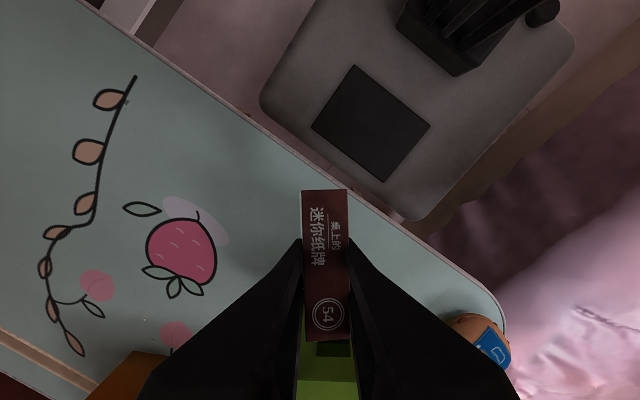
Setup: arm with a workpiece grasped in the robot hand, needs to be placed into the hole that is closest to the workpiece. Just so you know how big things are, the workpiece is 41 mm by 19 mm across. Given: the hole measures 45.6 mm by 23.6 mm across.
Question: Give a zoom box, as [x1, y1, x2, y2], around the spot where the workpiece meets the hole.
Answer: [130, 70, 460, 400]
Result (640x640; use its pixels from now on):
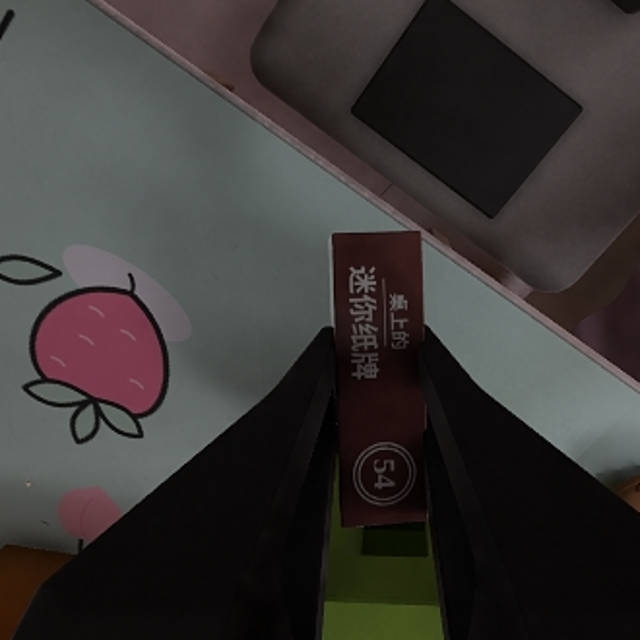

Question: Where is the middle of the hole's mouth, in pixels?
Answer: [388, 495]

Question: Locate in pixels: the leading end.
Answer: [375, 479]

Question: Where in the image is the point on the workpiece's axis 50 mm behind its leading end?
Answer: [369, 280]

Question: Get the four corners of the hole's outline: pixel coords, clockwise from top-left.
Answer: [359, 449], [423, 450], [428, 557], [342, 554]

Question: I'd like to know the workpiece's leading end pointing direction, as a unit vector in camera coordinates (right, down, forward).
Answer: [0.03, 1.00, 0.01]

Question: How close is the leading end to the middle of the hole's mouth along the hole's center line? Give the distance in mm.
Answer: 28.4 mm

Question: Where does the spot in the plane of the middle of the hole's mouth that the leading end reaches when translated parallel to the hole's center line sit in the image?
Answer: [379, 570]

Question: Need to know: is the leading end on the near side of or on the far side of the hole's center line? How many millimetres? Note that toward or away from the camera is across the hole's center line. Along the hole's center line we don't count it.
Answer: near side, 27.2 mm

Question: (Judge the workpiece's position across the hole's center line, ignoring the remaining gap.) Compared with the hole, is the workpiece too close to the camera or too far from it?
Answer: Too close

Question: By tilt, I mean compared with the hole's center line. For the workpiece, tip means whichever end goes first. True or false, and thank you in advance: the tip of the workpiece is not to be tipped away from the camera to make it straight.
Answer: False

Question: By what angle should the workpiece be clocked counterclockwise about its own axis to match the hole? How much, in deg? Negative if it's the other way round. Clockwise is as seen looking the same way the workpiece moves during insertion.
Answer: -11

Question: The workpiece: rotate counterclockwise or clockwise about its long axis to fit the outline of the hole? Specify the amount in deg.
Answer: clockwise, 11°

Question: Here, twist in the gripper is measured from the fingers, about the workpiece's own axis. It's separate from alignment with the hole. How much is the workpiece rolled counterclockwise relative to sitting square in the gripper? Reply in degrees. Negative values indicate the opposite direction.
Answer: 7

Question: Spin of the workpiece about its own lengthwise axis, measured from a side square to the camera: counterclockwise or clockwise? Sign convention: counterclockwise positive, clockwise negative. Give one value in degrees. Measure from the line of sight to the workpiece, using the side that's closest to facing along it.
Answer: 6
